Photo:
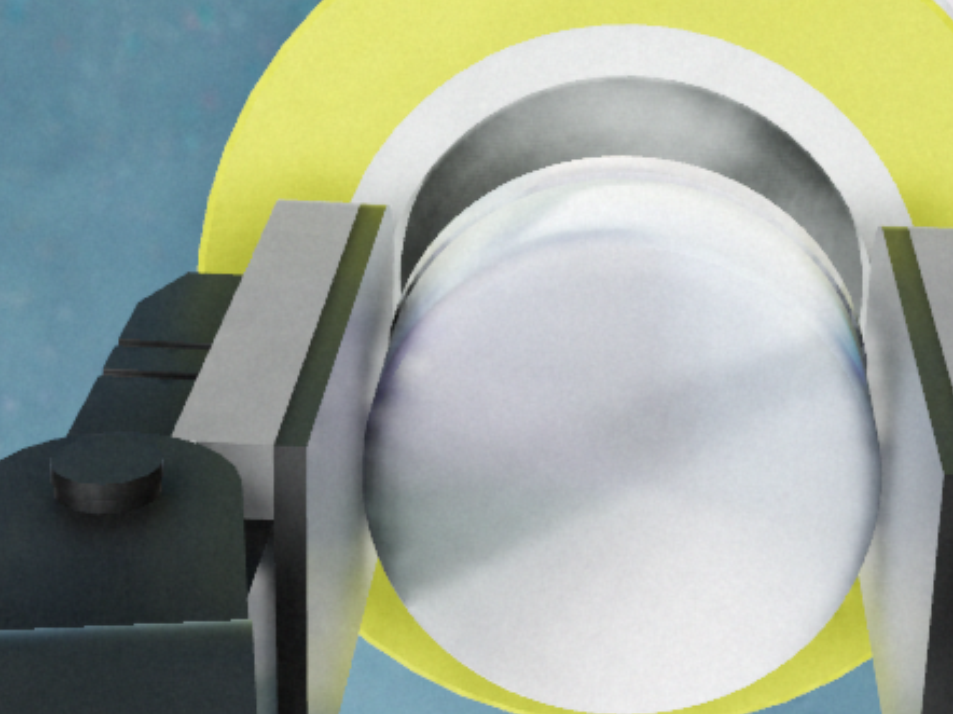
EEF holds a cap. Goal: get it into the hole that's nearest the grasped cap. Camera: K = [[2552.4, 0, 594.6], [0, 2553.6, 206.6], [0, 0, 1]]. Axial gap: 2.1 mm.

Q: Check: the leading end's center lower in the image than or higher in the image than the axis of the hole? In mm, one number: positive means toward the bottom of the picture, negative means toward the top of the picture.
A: 3.2
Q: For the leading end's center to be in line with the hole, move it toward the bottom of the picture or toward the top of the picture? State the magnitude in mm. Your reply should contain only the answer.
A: up, 3.2 mm
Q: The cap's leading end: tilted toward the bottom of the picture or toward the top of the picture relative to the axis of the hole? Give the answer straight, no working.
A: up
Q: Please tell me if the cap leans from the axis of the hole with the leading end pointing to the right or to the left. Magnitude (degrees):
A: right, 0.1°
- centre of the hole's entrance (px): [627, 315]
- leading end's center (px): [626, 371]
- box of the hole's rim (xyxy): [382, 76, 874, 549]
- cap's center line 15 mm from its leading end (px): [621, 461]
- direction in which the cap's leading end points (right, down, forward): [0.03, -0.29, 0.96]
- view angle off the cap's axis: 20.5°
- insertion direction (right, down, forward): [0.03, -0.15, 0.99]
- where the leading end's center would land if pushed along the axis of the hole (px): [627, 364]
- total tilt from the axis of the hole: 8.1°
